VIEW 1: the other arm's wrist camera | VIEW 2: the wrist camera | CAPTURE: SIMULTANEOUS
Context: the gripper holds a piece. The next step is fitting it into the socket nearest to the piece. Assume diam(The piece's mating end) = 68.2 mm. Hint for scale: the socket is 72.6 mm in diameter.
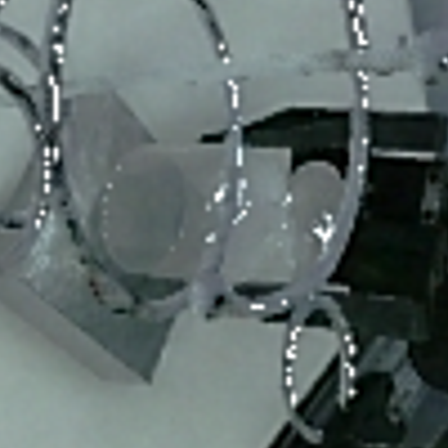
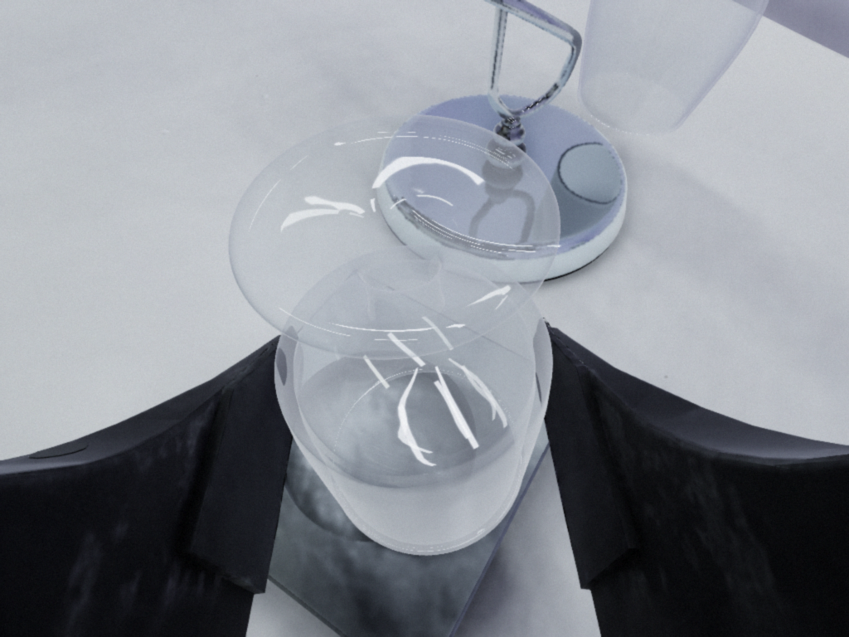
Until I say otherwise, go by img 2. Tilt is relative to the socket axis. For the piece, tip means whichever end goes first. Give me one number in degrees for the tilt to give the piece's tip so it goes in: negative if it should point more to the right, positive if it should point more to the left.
+4°
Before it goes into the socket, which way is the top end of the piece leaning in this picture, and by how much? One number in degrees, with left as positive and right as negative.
4°
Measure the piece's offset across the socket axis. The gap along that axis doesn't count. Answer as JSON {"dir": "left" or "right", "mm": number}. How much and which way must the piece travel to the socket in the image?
{"dir": "left", "mm": 17.1}
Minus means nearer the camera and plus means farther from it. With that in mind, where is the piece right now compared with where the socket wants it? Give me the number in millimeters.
-8.6 mm
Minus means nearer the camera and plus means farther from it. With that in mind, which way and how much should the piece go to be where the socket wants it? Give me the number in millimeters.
+8.6 mm
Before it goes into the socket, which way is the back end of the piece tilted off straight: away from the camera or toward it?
The back end is tilted 2° away from the camera.
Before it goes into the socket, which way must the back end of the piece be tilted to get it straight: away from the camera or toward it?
The back end must be tilted 2° toward the camera.
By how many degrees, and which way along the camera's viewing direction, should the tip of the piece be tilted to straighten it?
2° away from the camera
